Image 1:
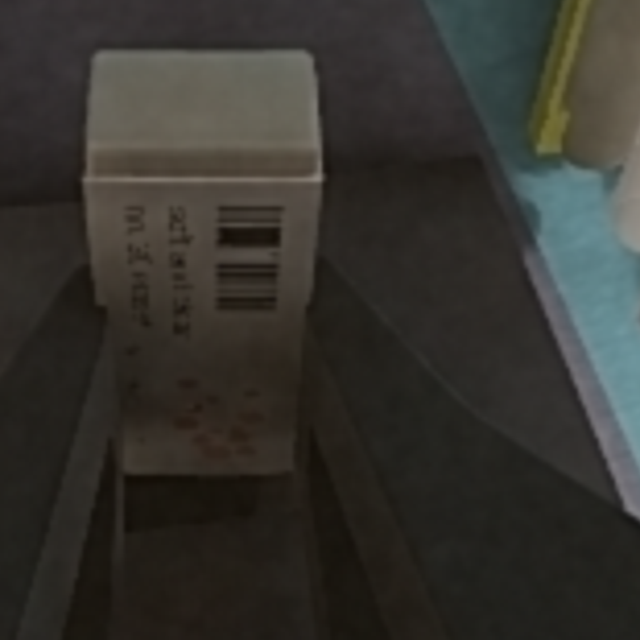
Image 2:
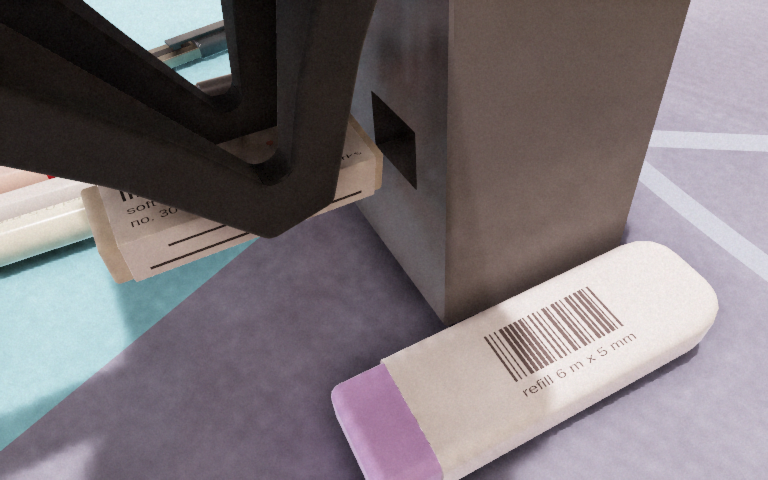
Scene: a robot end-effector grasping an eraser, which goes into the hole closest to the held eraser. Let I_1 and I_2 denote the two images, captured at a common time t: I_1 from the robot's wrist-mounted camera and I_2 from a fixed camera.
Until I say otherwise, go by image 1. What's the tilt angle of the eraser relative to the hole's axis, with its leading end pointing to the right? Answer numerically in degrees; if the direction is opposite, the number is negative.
3
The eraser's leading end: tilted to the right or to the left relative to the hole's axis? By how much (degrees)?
right, 3°
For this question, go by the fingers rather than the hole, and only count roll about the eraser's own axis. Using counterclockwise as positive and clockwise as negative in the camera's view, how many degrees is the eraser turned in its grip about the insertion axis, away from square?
-2°
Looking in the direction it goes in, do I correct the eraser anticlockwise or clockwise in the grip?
anticlockwise
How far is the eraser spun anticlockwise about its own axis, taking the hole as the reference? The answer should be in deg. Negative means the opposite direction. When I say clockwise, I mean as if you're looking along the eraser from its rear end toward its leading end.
-11
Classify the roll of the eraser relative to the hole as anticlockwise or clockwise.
clockwise
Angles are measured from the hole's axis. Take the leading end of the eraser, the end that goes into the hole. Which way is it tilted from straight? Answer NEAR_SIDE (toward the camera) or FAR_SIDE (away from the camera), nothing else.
FAR_SIDE
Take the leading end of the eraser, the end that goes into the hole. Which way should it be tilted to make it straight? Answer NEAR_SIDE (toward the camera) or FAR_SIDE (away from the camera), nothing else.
NEAR_SIDE
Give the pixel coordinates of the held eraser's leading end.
(204, 435)
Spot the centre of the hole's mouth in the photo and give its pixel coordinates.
(197, 464)
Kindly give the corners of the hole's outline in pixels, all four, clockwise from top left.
(91, 420), (279, 396), (308, 507), (110, 535)
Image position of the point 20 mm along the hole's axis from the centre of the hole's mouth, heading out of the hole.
(209, 364)
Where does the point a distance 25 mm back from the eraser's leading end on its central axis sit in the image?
(203, 300)
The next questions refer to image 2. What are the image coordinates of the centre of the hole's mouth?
(393, 139)
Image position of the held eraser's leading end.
(365, 147)
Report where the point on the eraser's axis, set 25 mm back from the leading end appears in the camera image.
(244, 187)
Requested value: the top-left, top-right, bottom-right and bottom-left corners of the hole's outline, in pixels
(370, 89), (415, 132), (416, 191), (375, 145)
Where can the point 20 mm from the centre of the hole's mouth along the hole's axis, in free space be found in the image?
(299, 168)
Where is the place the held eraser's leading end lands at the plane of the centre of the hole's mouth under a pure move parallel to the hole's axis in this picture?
(392, 138)
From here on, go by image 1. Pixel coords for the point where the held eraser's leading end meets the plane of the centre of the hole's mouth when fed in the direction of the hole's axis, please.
(201, 463)
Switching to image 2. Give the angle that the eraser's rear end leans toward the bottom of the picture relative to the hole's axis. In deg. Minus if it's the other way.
1
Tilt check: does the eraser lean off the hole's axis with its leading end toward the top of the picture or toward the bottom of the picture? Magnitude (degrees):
up, 1°
